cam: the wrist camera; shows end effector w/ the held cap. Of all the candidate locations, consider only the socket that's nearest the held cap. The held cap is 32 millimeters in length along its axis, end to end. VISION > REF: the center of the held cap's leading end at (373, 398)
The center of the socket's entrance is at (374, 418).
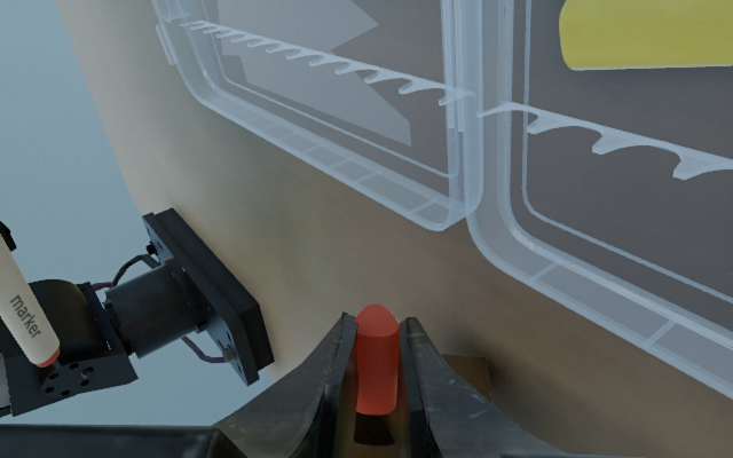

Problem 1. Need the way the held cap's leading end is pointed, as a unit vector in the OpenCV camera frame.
[0.00, 0.79, 0.61]

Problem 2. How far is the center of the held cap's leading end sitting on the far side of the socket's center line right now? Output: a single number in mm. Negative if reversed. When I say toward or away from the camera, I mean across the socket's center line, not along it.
3.1

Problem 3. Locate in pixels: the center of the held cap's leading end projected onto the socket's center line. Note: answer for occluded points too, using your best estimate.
(376, 409)

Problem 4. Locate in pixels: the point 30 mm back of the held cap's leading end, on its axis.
(375, 327)

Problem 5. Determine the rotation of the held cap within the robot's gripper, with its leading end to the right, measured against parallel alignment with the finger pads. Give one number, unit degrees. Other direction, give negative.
0

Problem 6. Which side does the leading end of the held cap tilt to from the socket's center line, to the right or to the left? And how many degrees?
Right, 7°

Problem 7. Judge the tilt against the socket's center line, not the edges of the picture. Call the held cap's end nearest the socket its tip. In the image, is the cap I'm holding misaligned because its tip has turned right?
Yes

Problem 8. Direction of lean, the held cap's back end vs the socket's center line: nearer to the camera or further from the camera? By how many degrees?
Further, 10°

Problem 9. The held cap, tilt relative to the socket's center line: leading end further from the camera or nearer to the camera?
Nearer

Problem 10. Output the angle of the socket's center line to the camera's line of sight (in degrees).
23°

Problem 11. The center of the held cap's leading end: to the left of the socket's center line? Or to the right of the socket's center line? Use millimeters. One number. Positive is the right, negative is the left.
-1.4

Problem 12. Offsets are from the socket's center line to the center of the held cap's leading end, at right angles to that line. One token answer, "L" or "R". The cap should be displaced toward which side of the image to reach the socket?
R

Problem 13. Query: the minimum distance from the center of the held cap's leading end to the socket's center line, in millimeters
3.3 mm
